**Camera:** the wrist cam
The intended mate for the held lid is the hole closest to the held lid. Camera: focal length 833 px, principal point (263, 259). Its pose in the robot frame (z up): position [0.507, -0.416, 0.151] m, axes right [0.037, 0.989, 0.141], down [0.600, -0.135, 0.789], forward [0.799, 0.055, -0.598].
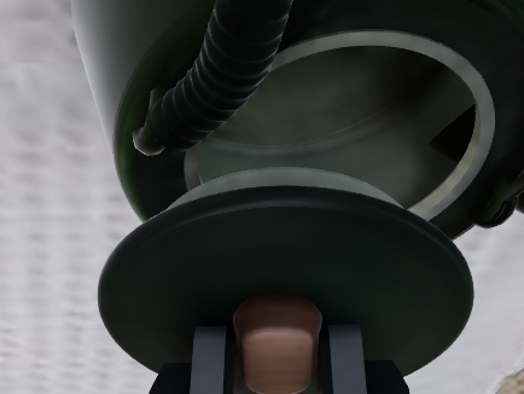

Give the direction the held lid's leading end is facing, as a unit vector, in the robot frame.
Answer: [-0.02, 0.15, -0.99]
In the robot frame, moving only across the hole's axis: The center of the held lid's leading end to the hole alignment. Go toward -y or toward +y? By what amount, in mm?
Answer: +y, 14.1 mm
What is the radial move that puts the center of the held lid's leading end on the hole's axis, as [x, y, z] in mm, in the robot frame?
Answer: [0.0, 14.1, 0.0]
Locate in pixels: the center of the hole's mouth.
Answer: (340, 161)
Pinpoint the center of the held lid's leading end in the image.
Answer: (284, 254)
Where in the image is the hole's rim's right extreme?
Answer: (482, 127)
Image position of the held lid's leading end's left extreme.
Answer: (154, 269)
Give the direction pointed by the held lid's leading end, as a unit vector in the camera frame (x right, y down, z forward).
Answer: [0.01, -0.81, 0.59]
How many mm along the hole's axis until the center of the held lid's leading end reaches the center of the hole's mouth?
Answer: 20.1 mm
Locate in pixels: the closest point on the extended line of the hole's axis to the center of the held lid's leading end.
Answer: (363, 243)
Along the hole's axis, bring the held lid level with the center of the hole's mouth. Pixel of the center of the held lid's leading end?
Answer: (267, 171)
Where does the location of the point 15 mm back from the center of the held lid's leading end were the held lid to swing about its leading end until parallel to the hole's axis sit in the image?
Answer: (298, 326)
